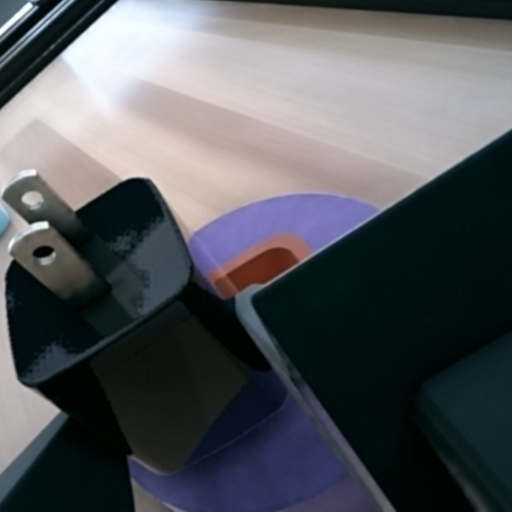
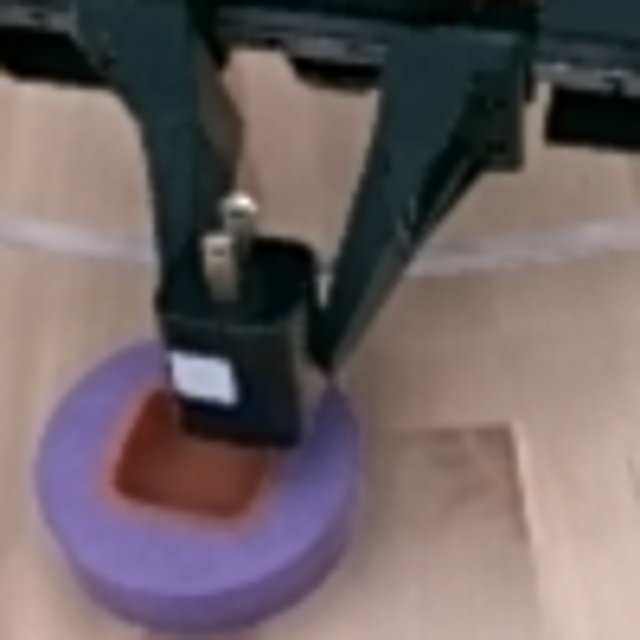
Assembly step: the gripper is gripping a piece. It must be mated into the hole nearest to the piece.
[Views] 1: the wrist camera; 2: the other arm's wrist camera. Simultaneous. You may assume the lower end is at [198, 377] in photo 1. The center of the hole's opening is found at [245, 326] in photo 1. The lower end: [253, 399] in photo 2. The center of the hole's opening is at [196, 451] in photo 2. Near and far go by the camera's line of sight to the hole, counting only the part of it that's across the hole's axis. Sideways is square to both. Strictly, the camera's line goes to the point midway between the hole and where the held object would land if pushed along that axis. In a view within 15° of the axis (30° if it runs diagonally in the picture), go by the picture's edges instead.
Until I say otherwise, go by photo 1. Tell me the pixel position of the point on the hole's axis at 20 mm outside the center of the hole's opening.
[197, 271]
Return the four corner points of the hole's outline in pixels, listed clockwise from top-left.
[161, 316], [284, 236], [355, 340], [198, 433]
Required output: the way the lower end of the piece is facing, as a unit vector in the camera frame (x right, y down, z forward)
[0.50, 0.59, 0.63]
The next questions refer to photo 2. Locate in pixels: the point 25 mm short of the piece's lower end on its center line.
[241, 322]
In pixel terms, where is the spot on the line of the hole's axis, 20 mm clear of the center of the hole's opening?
[184, 399]
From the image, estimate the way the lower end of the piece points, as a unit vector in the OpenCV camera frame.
[0.03, 0.66, 0.75]
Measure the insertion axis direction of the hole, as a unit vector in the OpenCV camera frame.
[0.02, 0.58, 0.82]
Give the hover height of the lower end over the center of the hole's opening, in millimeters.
7.9
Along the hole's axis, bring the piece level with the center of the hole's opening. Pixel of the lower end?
[256, 419]
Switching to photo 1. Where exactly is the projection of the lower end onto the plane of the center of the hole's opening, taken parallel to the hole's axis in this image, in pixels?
[218, 396]
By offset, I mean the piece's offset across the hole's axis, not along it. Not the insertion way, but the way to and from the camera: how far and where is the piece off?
8.4 mm too close to the camera
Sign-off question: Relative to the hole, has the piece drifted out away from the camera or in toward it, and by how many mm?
In toward the camera, 8.4 mm
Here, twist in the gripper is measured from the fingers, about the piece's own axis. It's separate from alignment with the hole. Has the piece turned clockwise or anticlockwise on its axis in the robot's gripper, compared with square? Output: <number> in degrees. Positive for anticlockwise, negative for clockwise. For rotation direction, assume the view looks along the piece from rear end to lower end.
-0.3
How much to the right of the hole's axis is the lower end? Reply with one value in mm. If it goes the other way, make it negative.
-13.9
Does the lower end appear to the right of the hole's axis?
No
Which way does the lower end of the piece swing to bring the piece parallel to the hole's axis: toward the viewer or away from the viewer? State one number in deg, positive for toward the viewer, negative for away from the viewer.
6.0
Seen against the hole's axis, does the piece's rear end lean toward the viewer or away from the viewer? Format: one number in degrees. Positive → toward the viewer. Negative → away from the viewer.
6.0
